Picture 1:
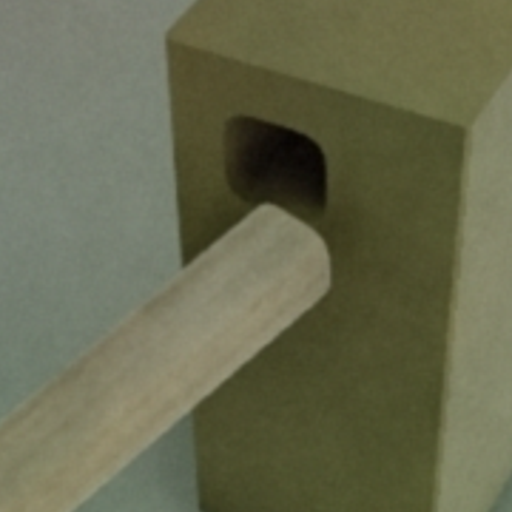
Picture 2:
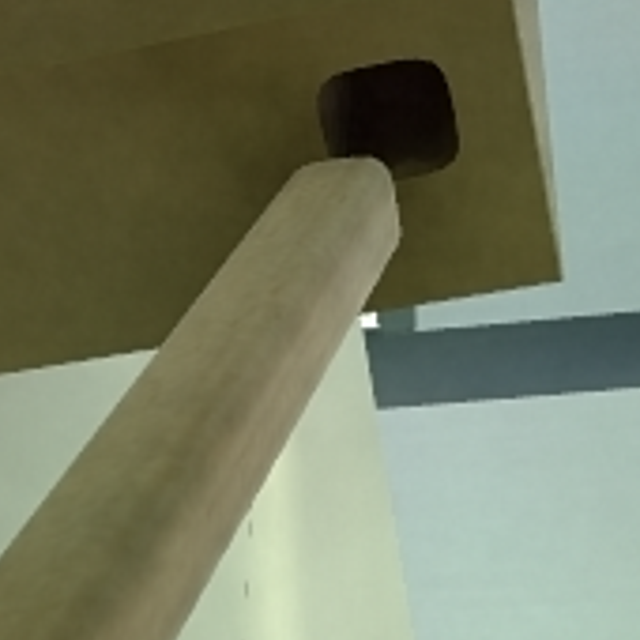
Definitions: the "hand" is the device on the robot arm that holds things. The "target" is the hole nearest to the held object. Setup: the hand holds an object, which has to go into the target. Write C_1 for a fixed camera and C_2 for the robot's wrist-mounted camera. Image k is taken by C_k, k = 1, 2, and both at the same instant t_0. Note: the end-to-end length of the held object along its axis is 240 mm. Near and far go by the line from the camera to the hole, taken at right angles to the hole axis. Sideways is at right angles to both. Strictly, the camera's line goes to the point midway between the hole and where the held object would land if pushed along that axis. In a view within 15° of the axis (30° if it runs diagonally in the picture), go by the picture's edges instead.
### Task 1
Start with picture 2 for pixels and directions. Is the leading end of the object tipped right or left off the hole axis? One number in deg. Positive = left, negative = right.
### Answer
-10
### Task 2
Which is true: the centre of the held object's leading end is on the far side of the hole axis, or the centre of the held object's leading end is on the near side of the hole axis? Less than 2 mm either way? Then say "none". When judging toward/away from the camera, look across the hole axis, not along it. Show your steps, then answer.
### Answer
Picture 2: leading end at (347, 206), hole at (388, 123)
Picture 1: leading end at (298, 245), hole at (274, 169)
Let g be the gap along the axis, d the offset away from picture 2's camera, and s the offset to the right in picture 2
s ≈ -2.7 mm
In picture 2 it looks 6.0 mm out along the axis: 0.49 g + 0.87 d + 0.02 s = 6.0
In picture 1 it looks 3.5 mm out along the axis: 0.75 g - 0.18 d - 0.64 s = 3.5
Solving: g = 3.6 mm, d = 5.0 mm
=> far side
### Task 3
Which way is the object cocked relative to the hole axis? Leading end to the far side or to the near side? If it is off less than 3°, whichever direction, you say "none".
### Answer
far side
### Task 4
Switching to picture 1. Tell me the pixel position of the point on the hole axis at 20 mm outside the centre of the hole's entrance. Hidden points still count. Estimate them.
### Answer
(148, 322)
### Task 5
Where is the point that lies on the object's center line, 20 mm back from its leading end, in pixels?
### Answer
(122, 393)
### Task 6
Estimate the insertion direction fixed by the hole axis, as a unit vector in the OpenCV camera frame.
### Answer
[0.55, -0.66, 0.51]
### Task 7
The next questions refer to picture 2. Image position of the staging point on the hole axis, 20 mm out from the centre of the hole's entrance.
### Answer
(383, 278)
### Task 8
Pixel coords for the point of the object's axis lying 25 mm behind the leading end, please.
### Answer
(265, 330)
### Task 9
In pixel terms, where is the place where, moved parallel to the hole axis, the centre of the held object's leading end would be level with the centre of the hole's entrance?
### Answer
(348, 181)
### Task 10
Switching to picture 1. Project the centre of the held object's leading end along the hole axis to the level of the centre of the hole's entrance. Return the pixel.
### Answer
(318, 218)
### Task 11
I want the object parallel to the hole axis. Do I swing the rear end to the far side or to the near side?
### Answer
near side
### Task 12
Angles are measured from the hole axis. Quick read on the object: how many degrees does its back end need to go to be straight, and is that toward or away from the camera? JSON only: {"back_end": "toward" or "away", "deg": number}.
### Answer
{"back_end": "toward", "deg": 13}
